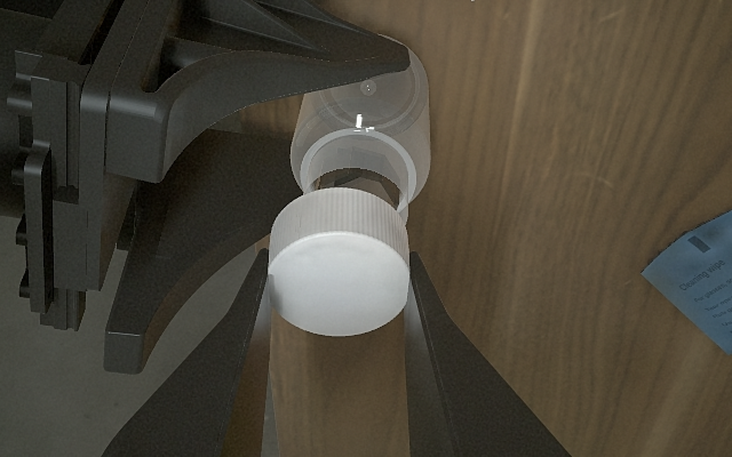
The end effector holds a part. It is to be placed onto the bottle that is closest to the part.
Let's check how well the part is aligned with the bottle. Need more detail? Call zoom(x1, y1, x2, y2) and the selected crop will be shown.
zoom(190, 40, 470, 320)
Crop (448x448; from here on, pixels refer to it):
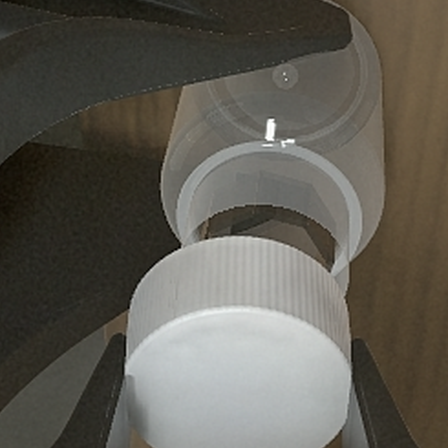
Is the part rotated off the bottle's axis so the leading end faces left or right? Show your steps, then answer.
Leading end at (238, 323)
10 mm back along its center line: (238, 363)
If it were straight, that would be at (234, 363)
The difference has a component of 4.5 px right
At about 6.16 px/mm, that's 4.5 / 6.16 = 0.7 mm
Its rear end leans asin(0.7 / 10) = 4° that way, so its leading end points left
=> left
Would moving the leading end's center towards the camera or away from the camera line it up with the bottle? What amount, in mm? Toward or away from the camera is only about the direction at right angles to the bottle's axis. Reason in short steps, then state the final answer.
Leading end at (238, 323), bottle at (264, 267)
Gap along the axis ≈ 22.6 mm
Pushed straight on, it lands at (248, 243)
Its miss has a component of 21.7 px towards the camera
Scale that way ≈ 4.27 px/mm
Offset = 21.7 / 4.27 = 5.1 mm
=> away, 5.1 mm
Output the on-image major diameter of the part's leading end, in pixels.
219 px
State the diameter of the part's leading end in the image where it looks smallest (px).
165 px
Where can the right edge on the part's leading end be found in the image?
(347, 329)
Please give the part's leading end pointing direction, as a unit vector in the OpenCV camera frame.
[-0.02, -0.64, 0.77]
